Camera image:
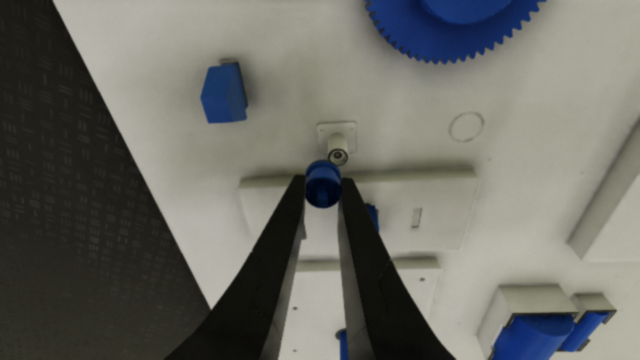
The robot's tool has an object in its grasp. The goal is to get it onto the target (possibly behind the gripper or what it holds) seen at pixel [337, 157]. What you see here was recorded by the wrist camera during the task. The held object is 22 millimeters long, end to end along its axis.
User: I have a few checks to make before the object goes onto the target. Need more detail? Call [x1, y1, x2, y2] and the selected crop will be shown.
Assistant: [270, 130, 380, 240]
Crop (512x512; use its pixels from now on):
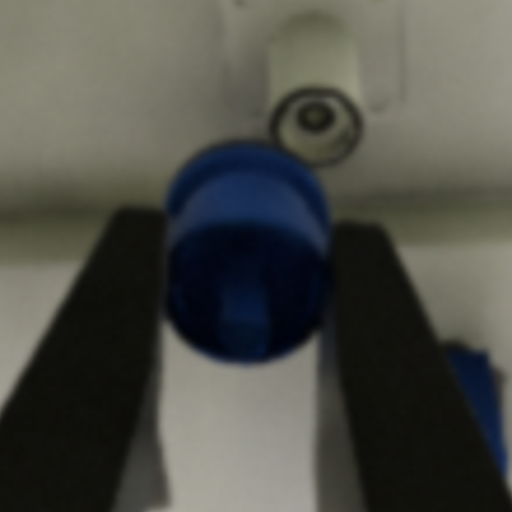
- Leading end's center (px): [246, 213]
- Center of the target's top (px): [316, 130]
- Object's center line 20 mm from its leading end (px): [244, 324]
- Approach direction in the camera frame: [0.03, -0.59, 0.81]
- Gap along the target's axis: 0.68 cm
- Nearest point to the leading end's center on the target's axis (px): [318, 171]
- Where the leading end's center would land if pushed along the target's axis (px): [247, 171]
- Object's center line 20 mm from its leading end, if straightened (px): [240, 364]

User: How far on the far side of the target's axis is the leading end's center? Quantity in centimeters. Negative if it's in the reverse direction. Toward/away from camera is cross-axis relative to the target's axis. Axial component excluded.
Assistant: 0.45

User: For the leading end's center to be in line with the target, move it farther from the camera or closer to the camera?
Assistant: Closer

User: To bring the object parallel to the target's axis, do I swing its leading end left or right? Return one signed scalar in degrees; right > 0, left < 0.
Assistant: 1

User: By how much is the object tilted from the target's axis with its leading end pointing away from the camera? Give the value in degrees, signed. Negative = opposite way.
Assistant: 10

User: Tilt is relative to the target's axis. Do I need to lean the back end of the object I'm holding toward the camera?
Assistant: No.
